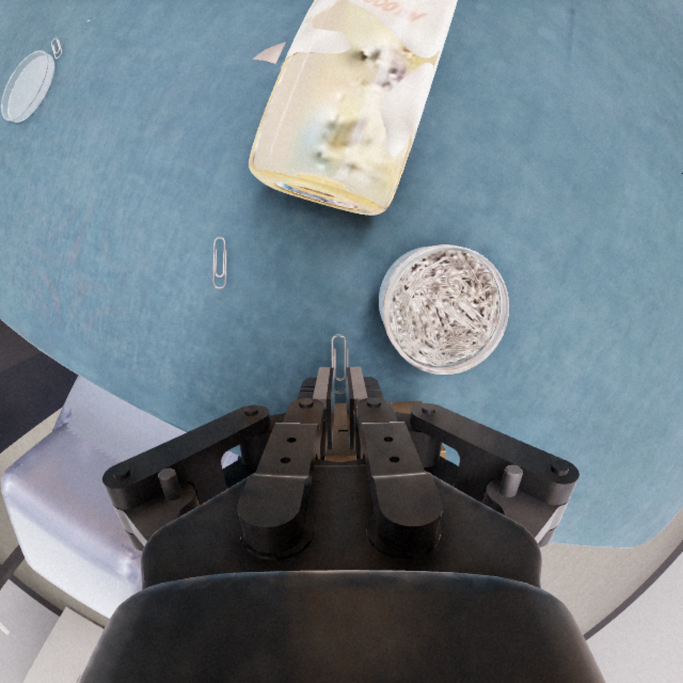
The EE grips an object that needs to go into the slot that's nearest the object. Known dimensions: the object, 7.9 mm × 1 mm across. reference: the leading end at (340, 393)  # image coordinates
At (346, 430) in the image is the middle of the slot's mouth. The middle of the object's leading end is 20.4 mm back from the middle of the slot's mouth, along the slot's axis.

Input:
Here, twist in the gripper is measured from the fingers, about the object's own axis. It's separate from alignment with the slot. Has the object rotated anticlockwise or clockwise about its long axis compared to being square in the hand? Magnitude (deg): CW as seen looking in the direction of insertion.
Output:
Hard to tell from this view: probably between 10° clockwise and 21° anticlockwise. A closer look or another angle would help.
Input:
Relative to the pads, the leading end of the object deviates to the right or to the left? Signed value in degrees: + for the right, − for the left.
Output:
0
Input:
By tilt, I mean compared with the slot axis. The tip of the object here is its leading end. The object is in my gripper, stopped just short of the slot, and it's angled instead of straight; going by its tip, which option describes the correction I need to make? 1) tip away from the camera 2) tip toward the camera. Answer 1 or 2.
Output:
1
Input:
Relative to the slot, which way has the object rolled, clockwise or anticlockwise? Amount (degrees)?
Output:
Unclear from this view: somewhere between 8° clockwise and 23° anticlockwise. A closer look or another angle would help.
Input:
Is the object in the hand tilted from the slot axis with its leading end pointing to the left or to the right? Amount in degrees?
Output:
0°
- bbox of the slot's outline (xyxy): [337, 429, 354, 431]
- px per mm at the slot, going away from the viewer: 1.0
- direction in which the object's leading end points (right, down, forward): [0.01, 0.98, 0.20]
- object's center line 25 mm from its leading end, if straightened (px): (339, 343)
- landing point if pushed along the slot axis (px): (341, 430)
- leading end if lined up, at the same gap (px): (345, 393)
